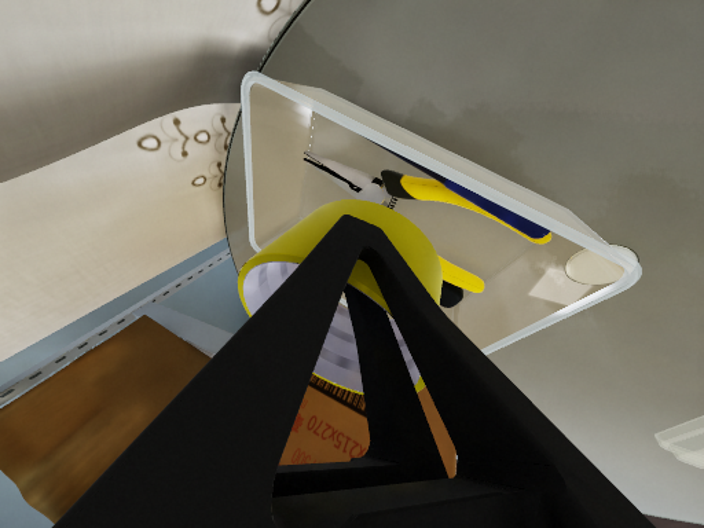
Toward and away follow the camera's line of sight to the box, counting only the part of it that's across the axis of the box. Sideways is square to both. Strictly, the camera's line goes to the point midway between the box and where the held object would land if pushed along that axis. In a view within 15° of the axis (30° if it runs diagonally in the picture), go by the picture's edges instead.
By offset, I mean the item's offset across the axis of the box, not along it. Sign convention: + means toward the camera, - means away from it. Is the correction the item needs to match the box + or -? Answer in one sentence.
The correction is +.

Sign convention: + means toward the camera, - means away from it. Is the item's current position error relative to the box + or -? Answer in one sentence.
The error is -.

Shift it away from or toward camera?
Toward
